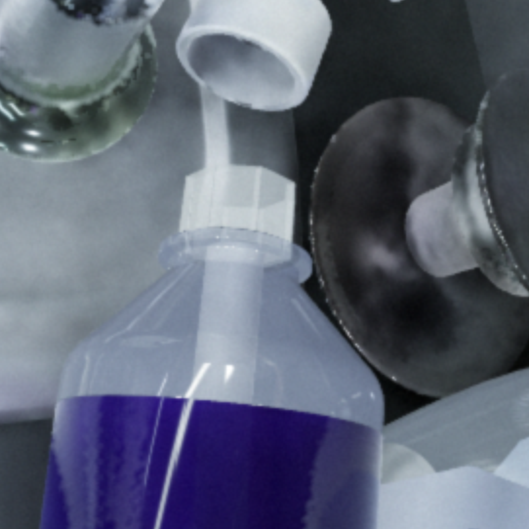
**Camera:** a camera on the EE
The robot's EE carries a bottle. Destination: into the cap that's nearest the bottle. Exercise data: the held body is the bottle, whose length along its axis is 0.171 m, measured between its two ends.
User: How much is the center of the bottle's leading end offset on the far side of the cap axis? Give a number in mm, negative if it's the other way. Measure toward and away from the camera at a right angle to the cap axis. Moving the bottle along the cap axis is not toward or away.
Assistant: 0.5
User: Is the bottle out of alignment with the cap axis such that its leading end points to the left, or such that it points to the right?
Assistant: left
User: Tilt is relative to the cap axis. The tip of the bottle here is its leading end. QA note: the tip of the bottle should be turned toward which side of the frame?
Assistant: Right
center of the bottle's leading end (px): (241,189)
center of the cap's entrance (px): (240,71)
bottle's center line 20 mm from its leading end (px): (229,308)
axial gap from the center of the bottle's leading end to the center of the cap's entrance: 19.9 mm
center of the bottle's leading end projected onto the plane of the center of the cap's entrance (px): (282,91)
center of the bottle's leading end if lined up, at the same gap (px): (196,168)
